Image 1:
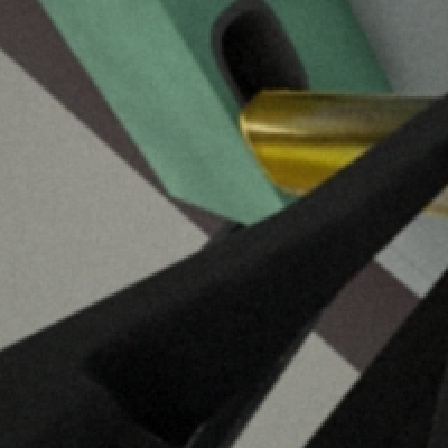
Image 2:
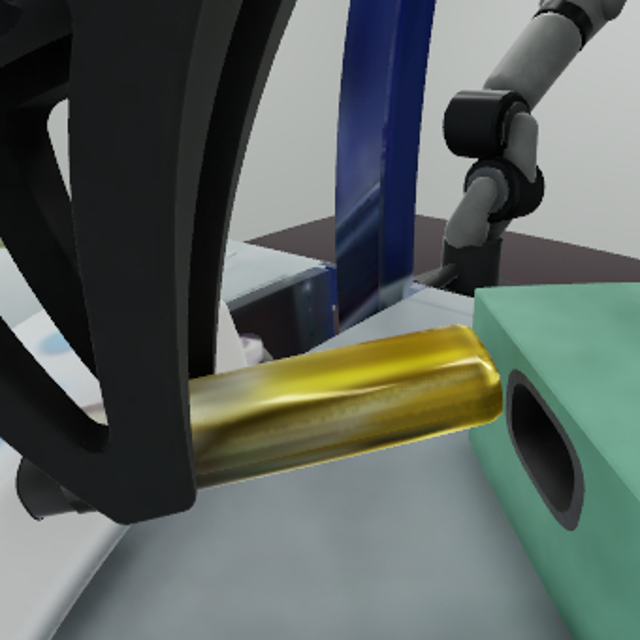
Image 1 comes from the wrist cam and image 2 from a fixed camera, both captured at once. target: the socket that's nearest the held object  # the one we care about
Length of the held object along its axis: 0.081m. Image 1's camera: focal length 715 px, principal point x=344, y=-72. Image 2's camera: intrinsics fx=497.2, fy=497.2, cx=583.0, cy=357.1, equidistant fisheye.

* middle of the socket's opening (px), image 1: x=263, y=67
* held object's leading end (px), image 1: x=268, y=141
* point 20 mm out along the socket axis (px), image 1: x=329, y=75
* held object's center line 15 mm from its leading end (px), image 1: x=325, y=146
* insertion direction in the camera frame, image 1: [-0.70, 0.06, 0.71]
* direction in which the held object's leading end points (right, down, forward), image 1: [-0.75, 0.13, 0.64]
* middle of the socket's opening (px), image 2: x=538, y=445
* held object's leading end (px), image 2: x=485, y=367
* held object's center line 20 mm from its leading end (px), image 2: x=362, y=393
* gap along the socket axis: 6.8 mm
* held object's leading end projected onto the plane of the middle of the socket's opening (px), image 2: x=525, y=362
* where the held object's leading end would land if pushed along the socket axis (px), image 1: x=247, y=135

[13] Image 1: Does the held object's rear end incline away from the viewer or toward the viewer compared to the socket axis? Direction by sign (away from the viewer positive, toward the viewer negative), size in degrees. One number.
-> 4

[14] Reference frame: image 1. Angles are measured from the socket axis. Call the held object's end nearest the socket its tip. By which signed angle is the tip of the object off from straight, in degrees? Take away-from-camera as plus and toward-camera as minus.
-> -4°

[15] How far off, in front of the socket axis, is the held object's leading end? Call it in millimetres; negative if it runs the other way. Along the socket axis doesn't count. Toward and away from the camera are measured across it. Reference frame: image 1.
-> 0.6

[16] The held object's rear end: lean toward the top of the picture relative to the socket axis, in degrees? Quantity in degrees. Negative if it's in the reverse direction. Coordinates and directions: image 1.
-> 5

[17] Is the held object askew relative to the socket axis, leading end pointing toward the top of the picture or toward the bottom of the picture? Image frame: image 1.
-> down
